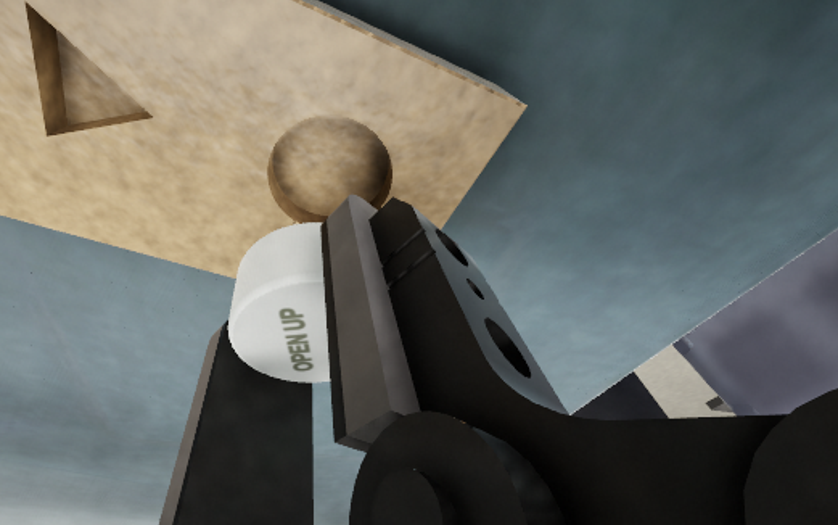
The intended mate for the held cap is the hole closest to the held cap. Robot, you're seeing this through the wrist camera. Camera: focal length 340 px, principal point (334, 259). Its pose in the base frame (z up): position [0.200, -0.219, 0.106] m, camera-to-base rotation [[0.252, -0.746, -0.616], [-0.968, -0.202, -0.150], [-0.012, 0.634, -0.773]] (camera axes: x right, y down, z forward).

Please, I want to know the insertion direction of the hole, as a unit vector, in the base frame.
[0.00, 0.00, -1.00]
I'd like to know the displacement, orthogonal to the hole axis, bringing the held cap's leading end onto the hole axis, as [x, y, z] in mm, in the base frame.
[7.8, -0.6, 0.0]
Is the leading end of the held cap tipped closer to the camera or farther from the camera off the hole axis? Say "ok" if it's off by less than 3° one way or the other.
ok
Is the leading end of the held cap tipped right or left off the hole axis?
left
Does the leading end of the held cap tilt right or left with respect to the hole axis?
left
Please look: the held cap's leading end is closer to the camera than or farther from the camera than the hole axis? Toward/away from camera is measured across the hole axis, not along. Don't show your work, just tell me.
farther
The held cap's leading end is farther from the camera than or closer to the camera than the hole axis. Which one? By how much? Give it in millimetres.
farther, 8 mm
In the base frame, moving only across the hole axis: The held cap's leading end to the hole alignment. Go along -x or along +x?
+x
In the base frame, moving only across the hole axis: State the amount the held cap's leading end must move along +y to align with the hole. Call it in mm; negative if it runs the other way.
-1
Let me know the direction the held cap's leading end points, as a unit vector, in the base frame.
[0.00, 0.08, -1.00]
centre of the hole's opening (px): (329, 180)
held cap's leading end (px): (314, 283)
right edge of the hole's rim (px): (391, 184)
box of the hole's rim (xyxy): [267, 115, 392, 231]
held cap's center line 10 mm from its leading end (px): (315, 322)
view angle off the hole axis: 26°
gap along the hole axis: 32 mm
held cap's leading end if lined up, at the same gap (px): (326, 256)
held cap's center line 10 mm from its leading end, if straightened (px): (311, 321)
